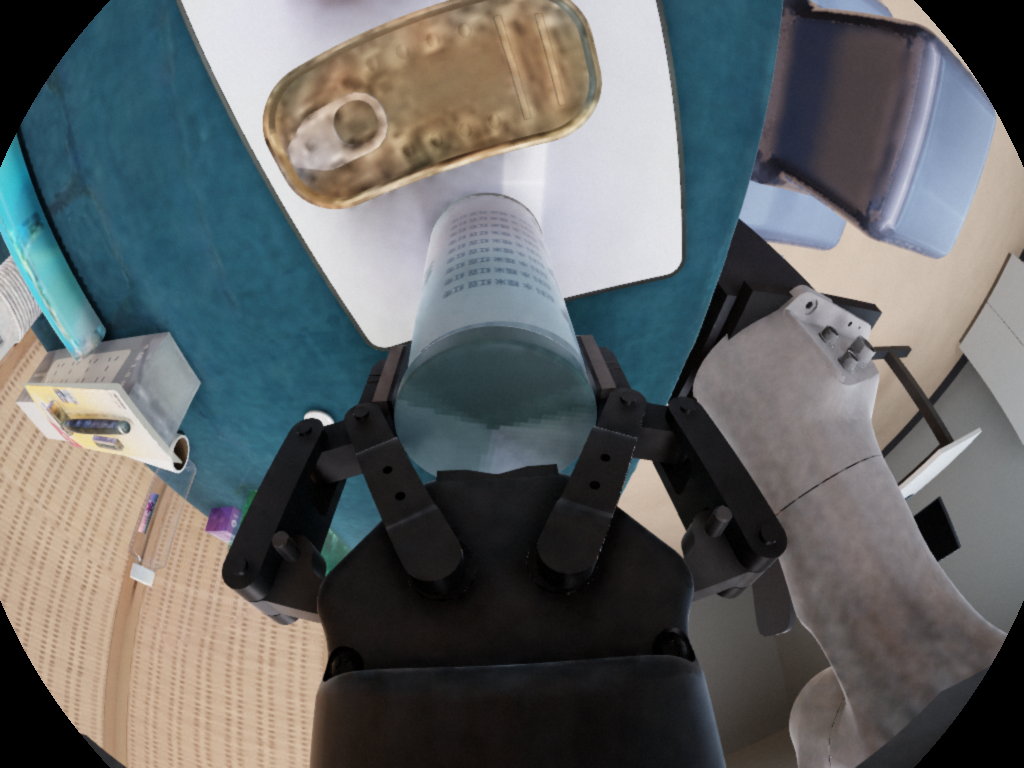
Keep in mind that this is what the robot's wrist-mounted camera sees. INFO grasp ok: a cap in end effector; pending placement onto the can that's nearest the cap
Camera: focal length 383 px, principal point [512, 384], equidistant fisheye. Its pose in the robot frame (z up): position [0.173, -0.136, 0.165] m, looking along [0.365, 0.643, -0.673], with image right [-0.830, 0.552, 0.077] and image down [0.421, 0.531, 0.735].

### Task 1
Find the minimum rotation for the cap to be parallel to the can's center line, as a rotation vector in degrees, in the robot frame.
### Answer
[-9, 4, 0]

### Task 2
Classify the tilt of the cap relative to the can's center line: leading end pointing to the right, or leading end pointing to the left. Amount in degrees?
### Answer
1° right

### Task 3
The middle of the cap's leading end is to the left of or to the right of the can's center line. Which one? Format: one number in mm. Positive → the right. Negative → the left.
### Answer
-1.1

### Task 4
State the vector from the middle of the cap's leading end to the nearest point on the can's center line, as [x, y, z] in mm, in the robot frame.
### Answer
[-0.6, 1.0, 0.0]

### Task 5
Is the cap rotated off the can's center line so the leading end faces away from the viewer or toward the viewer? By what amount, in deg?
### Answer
10° away

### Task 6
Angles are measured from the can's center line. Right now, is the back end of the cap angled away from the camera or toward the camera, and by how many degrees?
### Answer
Toward the camera, 10 degrees

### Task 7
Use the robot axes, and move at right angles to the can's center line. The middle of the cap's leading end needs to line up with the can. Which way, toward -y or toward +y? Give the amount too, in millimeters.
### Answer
1.0 mm +y
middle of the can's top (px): [497, 393]
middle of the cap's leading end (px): [495, 410]
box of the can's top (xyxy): [406, 321, 587, 443]
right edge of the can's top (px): [586, 387]
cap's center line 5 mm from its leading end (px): [495, 420]
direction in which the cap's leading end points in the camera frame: [-0.06, -0.61, 0.79]
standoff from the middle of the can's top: 8.0 mm
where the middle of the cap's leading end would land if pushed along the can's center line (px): [494, 392]
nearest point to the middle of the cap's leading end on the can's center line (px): [498, 411]
